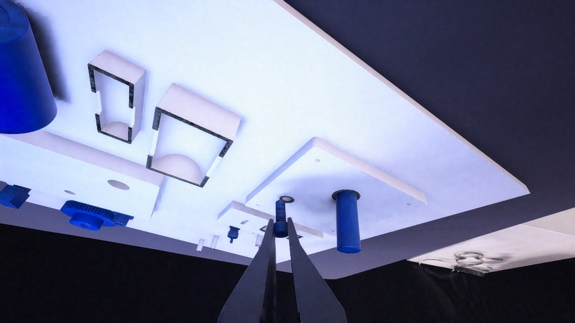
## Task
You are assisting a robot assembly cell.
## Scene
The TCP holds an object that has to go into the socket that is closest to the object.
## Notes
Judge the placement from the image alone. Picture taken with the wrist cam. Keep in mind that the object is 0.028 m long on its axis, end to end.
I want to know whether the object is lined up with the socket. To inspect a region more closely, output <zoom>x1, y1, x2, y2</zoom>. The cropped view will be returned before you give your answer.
<zoom>230, 160, 330, 260</zoom>
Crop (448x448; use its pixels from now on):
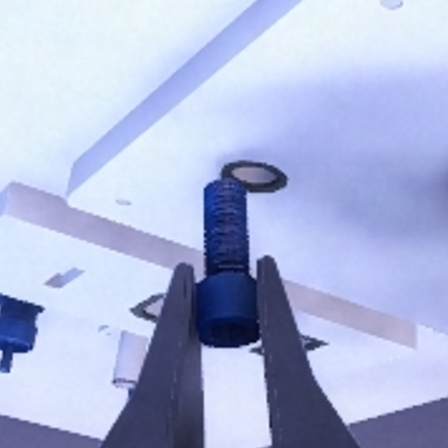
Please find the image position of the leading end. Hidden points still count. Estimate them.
(224, 190)
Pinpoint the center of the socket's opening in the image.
(253, 177)
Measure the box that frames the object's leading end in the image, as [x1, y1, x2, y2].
[202, 178, 246, 201]
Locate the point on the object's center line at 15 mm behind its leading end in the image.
(227, 263)
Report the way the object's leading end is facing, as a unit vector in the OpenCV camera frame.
[-0.05, -0.73, 0.68]
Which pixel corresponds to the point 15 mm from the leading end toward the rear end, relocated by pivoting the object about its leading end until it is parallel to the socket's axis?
(214, 266)
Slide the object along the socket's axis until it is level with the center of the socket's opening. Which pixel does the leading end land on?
(228, 163)
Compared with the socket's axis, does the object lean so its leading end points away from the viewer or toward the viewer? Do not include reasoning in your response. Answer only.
away
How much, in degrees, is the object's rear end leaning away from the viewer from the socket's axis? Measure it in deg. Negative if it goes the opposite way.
-7
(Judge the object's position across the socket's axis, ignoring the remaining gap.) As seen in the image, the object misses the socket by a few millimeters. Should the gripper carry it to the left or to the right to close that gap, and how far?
To the right, 5 mm
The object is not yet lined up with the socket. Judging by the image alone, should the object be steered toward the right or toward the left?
Toward the right
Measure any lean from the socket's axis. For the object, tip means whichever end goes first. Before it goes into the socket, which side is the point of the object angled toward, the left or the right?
It's angled toward the left.
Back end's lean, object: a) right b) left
a
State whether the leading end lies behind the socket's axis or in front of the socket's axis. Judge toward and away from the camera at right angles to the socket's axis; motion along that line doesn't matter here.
in front
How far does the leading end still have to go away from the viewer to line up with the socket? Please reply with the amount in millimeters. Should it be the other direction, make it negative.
4
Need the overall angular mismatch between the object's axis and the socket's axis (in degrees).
11 degrees
